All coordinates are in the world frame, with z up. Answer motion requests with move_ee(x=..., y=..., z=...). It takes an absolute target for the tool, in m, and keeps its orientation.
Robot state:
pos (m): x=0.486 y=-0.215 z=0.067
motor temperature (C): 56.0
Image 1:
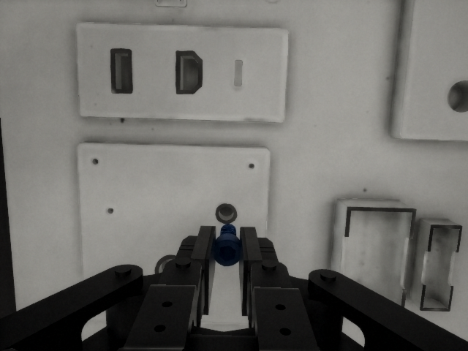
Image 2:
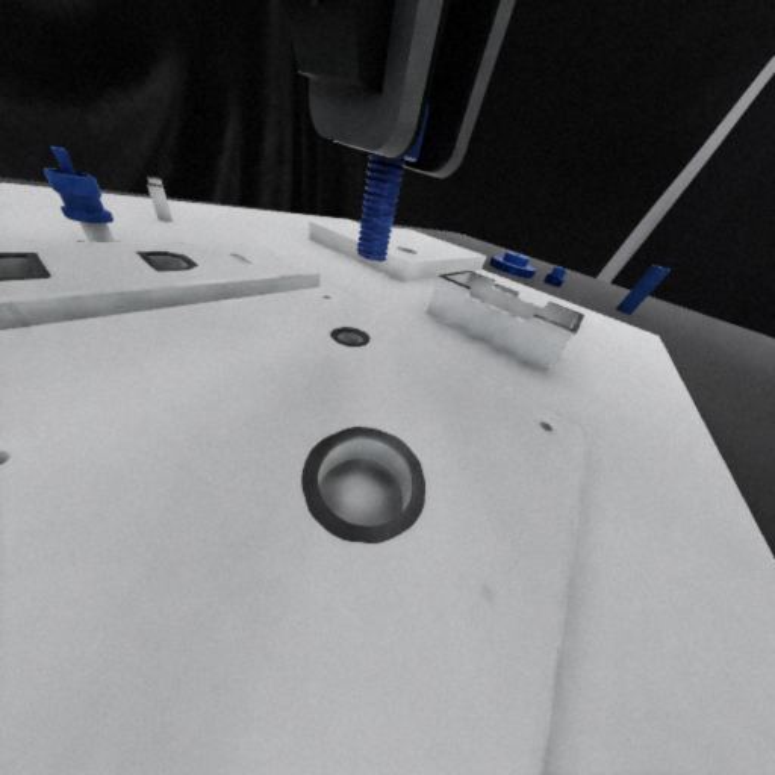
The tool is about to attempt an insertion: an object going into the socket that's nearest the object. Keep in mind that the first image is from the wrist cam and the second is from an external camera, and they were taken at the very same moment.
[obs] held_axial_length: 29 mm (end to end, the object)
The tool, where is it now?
x=0.486 y=-0.215 z=0.067
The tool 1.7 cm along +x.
move_ee(x=0.503, y=-0.215, z=0.067)
